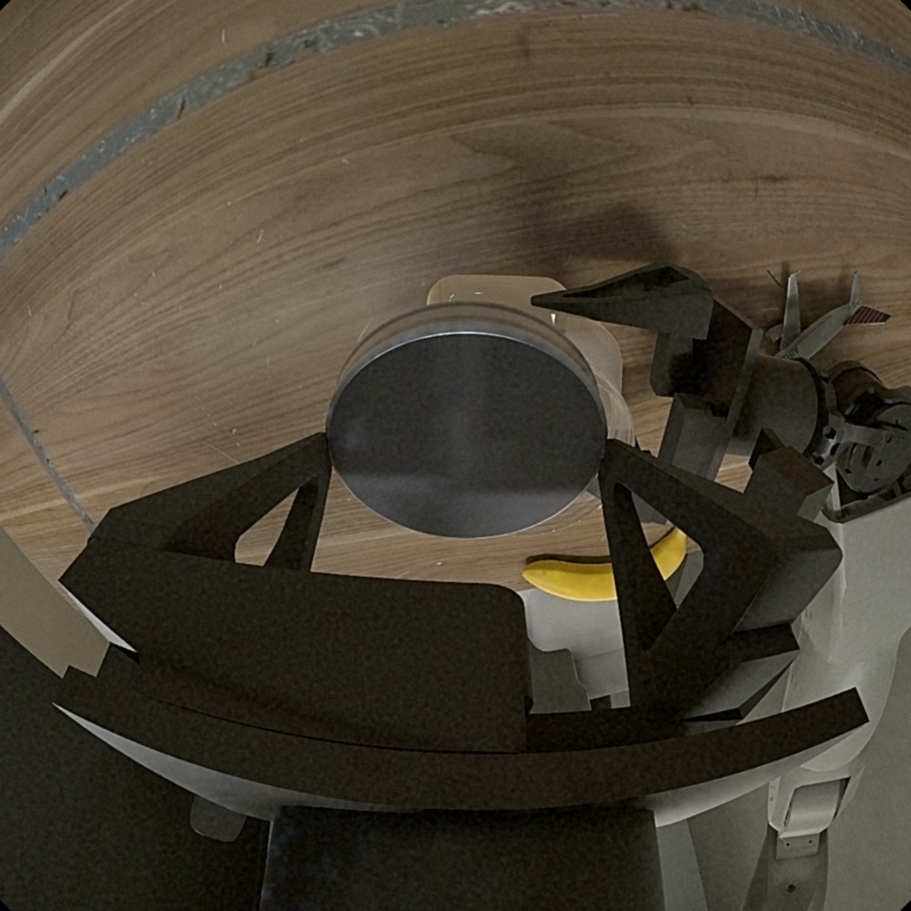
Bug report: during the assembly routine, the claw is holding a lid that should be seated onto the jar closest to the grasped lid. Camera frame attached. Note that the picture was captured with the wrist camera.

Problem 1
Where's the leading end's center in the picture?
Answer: (466, 424)
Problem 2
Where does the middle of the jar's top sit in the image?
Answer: (536, 464)
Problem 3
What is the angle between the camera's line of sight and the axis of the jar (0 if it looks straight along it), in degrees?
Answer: 39
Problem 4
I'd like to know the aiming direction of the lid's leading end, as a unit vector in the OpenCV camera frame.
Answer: [0.03, -0.69, 0.72]
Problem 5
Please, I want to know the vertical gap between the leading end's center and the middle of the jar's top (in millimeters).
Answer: 8.0
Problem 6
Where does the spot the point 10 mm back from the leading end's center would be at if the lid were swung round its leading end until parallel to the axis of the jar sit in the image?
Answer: (468, 441)
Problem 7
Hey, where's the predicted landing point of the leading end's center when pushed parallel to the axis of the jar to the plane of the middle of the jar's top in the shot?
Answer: (465, 411)
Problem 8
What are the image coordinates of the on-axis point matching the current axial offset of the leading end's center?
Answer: (540, 478)
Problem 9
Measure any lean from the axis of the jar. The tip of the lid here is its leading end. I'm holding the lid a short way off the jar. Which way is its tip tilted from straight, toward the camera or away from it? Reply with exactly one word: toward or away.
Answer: toward
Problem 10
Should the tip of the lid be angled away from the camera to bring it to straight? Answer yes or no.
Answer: yes
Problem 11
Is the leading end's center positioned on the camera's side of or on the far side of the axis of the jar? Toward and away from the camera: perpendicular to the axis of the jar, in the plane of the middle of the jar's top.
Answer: Camera's side
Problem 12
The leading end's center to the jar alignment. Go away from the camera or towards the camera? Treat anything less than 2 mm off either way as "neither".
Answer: Away
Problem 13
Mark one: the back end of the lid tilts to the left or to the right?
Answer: left
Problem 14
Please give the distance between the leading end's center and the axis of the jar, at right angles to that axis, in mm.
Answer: 35.5
